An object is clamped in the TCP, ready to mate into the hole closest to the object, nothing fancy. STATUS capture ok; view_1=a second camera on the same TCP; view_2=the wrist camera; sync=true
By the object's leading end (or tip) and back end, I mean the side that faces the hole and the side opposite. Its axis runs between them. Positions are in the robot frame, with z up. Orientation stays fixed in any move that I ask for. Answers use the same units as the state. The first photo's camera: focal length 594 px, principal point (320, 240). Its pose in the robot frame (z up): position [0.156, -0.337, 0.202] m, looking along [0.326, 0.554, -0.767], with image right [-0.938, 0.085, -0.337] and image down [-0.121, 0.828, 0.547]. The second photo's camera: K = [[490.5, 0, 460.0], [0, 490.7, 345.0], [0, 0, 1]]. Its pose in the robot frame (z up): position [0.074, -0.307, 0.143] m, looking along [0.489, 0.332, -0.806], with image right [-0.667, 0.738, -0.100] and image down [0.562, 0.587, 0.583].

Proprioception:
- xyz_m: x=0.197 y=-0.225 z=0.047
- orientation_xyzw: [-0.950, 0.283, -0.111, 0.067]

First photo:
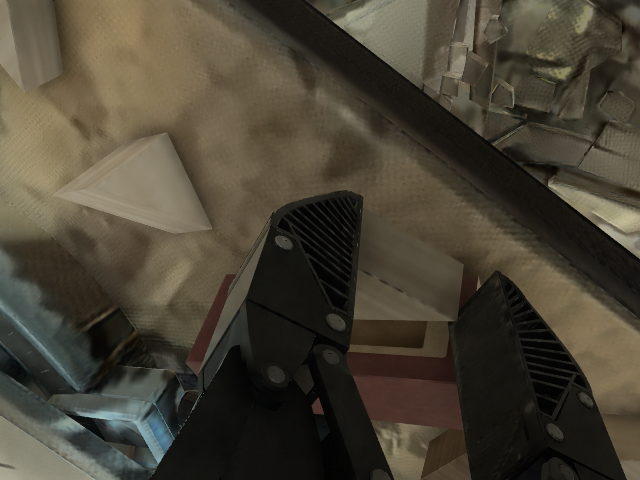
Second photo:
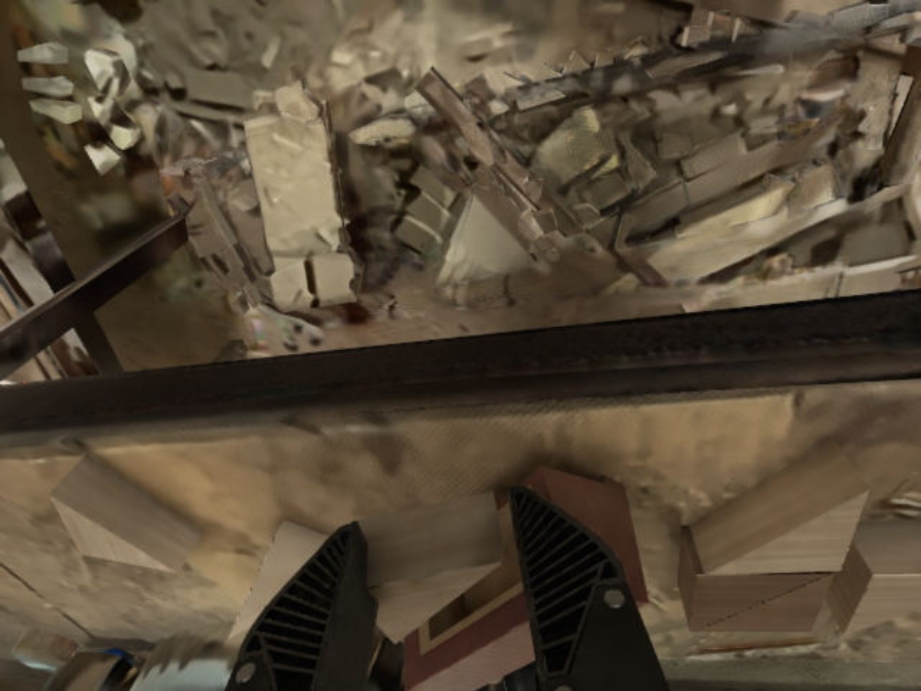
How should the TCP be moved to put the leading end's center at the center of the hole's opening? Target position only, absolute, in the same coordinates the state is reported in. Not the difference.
x=0.211 y=-0.198 z=0.031
